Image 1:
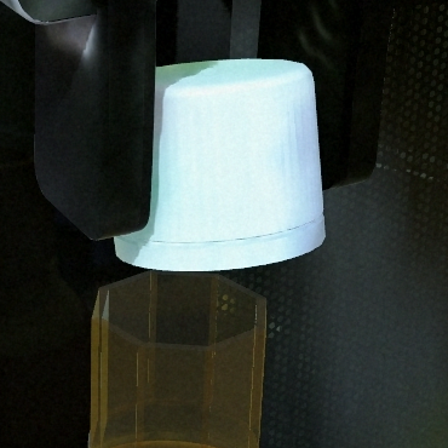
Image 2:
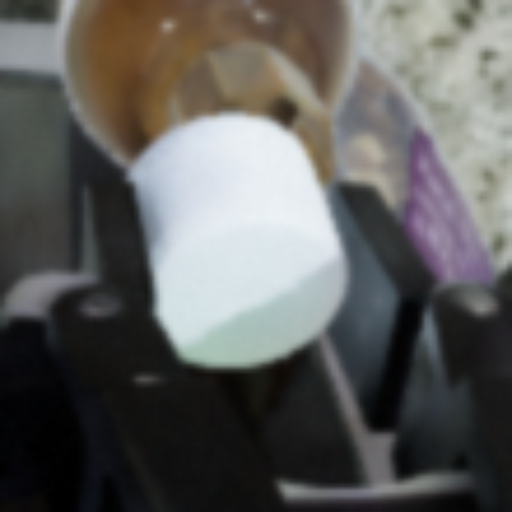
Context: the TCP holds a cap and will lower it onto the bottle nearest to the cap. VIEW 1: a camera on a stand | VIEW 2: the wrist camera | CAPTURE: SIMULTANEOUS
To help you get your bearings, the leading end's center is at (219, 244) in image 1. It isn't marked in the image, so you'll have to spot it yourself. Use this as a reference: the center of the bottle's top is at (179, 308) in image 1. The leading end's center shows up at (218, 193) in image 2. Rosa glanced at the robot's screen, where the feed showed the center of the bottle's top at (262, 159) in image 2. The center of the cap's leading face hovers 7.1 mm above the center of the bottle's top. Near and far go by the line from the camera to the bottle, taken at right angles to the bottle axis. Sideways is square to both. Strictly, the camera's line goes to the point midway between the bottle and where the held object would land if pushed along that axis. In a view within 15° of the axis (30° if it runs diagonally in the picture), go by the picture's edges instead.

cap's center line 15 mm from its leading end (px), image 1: (210, 141)
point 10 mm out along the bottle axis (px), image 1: (182, 243)
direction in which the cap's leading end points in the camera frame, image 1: [0.10, 0.98, 0.19]
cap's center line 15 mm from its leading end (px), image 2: (230, 258)
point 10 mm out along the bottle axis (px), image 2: (273, 186)
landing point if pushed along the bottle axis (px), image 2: (212, 174)
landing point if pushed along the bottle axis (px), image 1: (217, 288)
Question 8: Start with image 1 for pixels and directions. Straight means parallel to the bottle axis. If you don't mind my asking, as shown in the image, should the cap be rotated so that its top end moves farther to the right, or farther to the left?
Its top end should move 6.8° farther to the right.
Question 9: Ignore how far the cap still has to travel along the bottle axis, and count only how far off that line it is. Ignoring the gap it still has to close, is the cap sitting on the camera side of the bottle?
No
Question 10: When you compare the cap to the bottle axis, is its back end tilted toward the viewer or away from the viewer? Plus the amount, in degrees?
away, 10.7°
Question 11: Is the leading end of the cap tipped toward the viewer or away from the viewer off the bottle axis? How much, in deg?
toward, 10.7°
